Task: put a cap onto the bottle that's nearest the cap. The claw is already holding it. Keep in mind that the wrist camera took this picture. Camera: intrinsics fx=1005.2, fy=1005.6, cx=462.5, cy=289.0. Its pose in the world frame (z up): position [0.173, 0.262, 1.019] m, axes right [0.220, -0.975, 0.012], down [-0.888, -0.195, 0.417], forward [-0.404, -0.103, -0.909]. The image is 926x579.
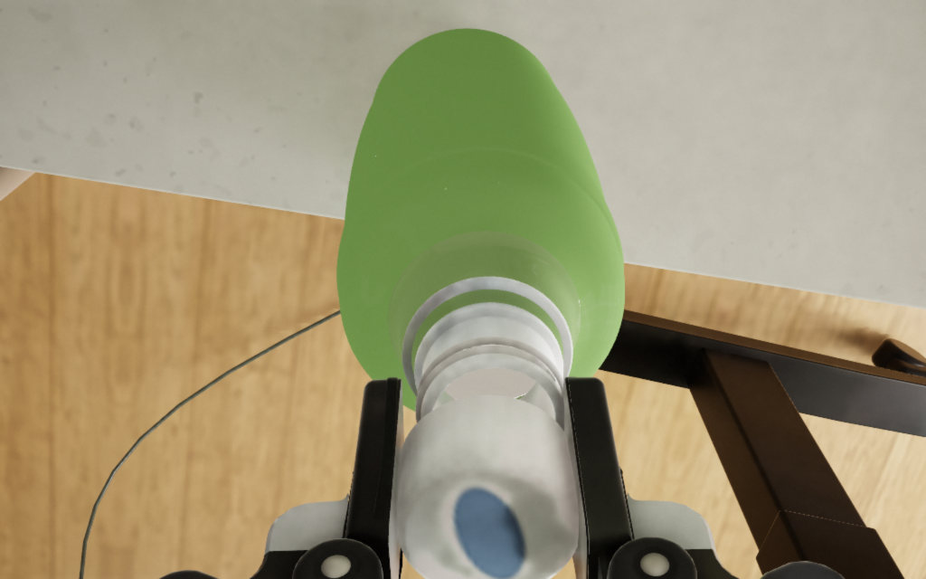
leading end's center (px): (486, 464)
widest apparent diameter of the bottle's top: 147 px
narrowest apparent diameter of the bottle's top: 124 px
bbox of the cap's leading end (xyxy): [399, 394, 573, 529]
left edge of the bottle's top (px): (420, 428)
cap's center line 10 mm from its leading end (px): (488, 504)
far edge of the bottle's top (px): (497, 484)
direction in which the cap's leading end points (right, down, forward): [-0.01, -0.50, 0.87]
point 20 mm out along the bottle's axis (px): (498, 491)
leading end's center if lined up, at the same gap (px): (495, 442)
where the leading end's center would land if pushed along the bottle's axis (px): (485, 445)
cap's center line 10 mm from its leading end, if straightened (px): (488, 500)
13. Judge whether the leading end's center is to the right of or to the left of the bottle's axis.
left
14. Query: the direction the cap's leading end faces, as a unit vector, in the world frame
[0.09, 0.02, -1.00]
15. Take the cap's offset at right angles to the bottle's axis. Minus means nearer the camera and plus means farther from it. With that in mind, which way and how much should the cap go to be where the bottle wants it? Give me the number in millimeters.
-4 mm
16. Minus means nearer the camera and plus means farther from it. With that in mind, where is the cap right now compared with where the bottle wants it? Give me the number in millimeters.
+4 mm
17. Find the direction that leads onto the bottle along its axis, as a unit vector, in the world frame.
[0.00, 0.00, -1.00]
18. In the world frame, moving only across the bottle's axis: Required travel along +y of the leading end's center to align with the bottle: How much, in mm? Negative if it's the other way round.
0
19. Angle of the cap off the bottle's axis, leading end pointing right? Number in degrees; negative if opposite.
0
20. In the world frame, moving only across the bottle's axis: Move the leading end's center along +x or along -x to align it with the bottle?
+x
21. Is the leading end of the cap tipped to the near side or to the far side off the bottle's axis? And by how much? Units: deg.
5 degrees to the near side
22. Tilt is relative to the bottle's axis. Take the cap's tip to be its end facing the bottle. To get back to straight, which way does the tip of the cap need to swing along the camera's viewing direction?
Away from the camera
